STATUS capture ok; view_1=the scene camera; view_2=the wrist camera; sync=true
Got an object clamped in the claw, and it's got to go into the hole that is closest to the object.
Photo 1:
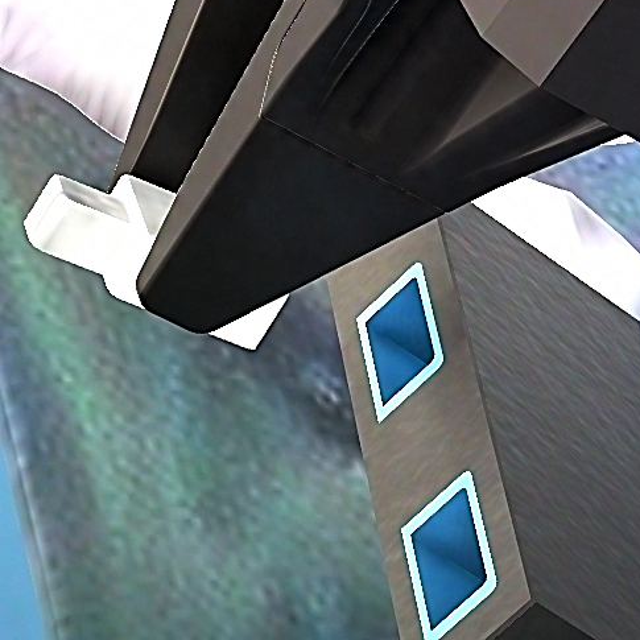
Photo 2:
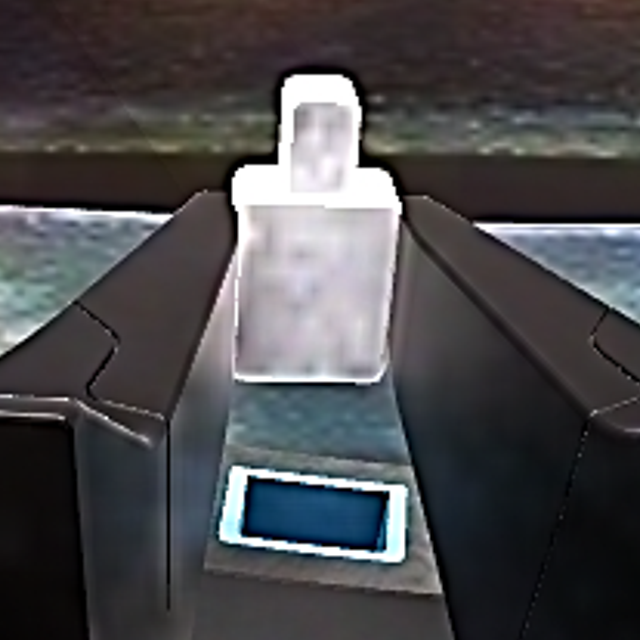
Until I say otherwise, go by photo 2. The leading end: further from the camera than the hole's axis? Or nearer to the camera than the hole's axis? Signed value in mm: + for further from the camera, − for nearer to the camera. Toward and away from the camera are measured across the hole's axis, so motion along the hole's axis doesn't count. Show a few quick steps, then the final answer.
Photo 2: leading end at [304, 363], hole at [315, 513]
Photo 1: leading end at [262, 289], hole at [399, 340]
Let g be the gap along the axis, d the offset away from photo 2's camera, and s the offset to the right in photo 2
s ≈ -3.8 mm
In photo 2 it looks 16.4 mm out along the axis: 0.64 g + 0.77 d + 0.02 s = 16.4
In photo 1 it looks 4.4 mm across the axis (down is positive): 0.9 d - 0.44 s = 4.4
Solving: g = 22.1 mm, d = 3.0 mm
Answer: 3.0
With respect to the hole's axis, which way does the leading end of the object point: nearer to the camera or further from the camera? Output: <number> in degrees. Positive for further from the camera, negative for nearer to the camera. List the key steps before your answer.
Leading end at [304, 363]
30 mm back along its center line: [321, 105]
If it were straight, that would be at [331, 128]
The difference has a component of 27.5 px further from the camera
At about 4.87 px/mm, that's 27.5 / 4.87 = 5.6 mm
Its tail end leans asin(5.6 / 30) = 11° that way, so its leading end points nearer to the camera
Answer: -11
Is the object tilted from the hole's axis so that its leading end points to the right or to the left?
Right
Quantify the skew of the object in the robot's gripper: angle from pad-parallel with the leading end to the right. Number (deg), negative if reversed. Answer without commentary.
0
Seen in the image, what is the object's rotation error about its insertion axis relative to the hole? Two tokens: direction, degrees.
anticlockwise 7
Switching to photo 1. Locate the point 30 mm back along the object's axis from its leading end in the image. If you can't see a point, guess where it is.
[57, 208]
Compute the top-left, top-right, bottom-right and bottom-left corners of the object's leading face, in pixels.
[265, 227], [294, 296], [258, 352], [231, 282]
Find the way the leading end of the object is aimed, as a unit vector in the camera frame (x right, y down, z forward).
[0.79, 0.35, 0.50]
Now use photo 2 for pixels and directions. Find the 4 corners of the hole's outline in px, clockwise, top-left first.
[247, 475], [389, 491], [386, 553], [236, 535]
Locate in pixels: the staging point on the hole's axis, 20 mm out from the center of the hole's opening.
[333, 400]
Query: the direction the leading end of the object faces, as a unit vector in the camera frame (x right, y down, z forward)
[-0.02, 0.95, 0.30]
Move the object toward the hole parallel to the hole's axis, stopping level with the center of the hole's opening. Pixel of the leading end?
[287, 491]
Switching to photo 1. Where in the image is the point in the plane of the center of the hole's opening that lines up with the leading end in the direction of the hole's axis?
[387, 372]
